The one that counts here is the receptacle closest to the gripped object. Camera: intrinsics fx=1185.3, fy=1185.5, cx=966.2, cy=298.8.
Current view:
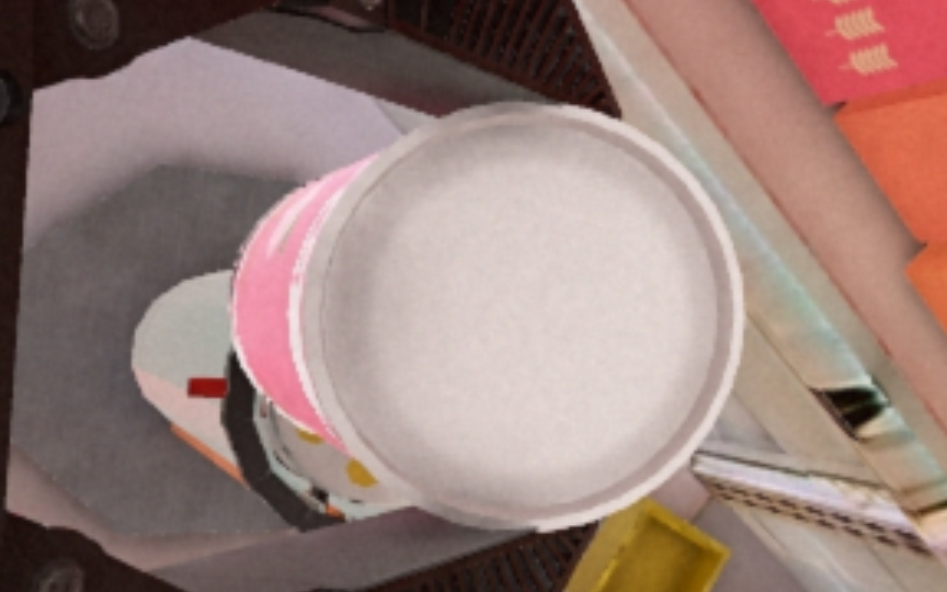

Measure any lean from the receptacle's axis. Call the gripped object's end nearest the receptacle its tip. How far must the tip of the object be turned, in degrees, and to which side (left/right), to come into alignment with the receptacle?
3 degrees, left
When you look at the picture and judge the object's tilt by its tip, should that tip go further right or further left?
The tip should go further left.
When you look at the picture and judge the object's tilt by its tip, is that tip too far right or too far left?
The tip is too far right.
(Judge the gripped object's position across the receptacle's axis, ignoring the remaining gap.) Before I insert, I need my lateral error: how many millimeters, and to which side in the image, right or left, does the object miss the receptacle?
13.8 mm, left
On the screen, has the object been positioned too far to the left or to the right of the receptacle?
It has been positioned too far to the left.
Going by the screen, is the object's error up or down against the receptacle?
The error is up on the screen.
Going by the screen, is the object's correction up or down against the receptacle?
The correction is down on the screen.
